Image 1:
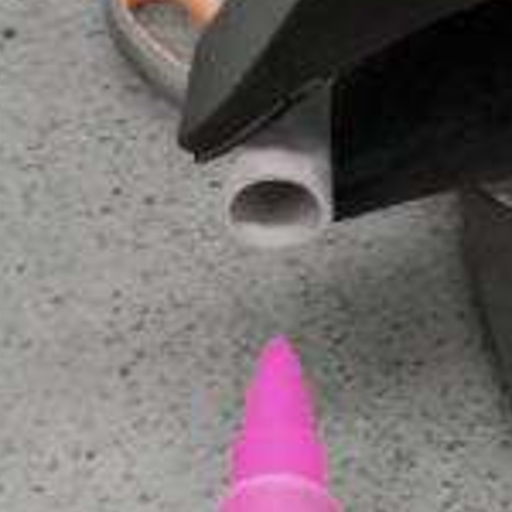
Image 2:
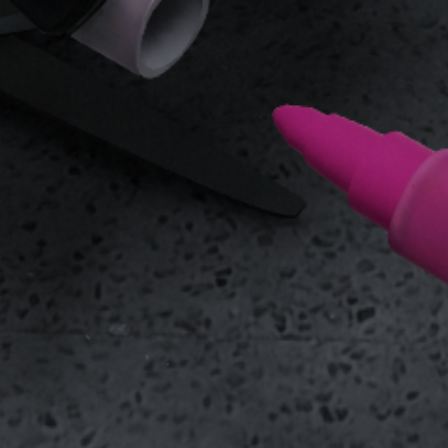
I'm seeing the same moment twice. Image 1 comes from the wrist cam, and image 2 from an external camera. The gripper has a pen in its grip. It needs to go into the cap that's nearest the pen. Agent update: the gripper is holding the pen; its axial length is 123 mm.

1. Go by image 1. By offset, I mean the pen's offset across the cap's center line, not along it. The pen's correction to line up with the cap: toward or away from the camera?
Toward

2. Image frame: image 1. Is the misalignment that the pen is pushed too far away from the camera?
Yes

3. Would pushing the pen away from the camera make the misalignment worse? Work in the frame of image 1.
Yes
